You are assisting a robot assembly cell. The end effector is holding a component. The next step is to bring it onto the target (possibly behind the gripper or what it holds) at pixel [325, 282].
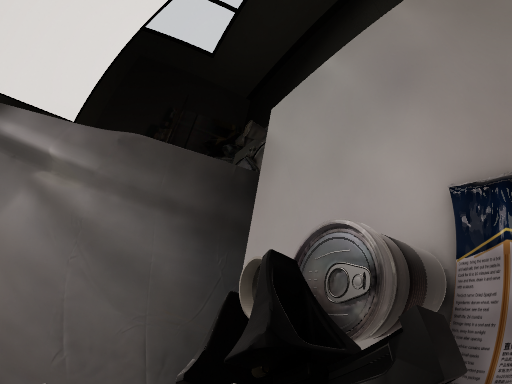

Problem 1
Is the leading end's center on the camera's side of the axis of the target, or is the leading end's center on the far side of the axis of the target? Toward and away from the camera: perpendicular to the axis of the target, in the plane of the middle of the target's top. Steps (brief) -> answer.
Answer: Leading end at (270, 289), target at (325, 282)
Gap along the axis ≈ 14.0 mm
Pushed straight on, it lands at (288, 291)
Its miss has a component of 35.4 px away from the camera
Scale that way ≈ 1.11 px/mm
Offset = 35.4 / 1.11 = 31.9 mm
Final answer: far side
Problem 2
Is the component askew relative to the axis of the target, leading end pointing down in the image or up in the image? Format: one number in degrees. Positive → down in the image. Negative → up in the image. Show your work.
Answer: Leading end at (270, 289)
10 mm back along its center line: (257, 289)
If it were straight, that would be at (256, 287)
The difference has a component of 1.6 px down in the image
At about 1.64 px/mm, that's 1.6 / 1.64 = 1.0 mm
Its back end leans asin(1.0 / 10) = 6° that way, so its leading end points up in the image
Final answer: -6
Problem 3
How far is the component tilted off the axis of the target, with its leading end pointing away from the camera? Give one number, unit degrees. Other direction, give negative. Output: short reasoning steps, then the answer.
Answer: Leading end at (270, 289)
10 mm back along its center line: (257, 289)
If it were straight, that would be at (256, 287)
The difference has a component of 0.9 px towards the camera
At about 0.85 px/mm, that's 0.9 / 0.85 = 1.1 mm
Its back end leans asin(1.1 / 10) = 6° that way, so its leading end points away from the camera
Final answer: 6
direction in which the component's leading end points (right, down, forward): [0.81, 0.25, 0.53]
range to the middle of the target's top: 13.0 cm
